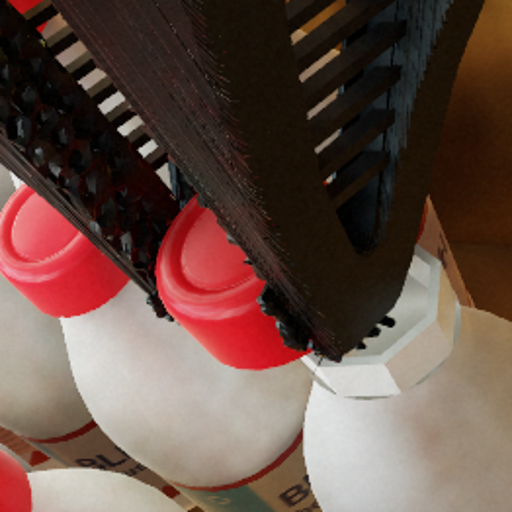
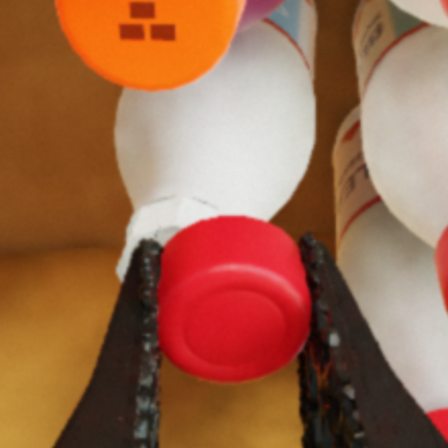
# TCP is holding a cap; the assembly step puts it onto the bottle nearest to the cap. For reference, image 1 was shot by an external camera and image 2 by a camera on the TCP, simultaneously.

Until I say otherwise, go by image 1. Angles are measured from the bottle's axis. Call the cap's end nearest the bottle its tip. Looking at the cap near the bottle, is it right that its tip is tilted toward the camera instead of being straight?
Yes

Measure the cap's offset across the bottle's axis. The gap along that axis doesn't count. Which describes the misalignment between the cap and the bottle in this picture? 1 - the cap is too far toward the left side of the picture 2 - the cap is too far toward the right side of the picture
1

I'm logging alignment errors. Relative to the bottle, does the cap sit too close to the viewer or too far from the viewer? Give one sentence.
It sits too far from the viewer.

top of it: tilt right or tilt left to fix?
right

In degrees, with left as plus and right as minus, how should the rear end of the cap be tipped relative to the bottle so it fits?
-5°
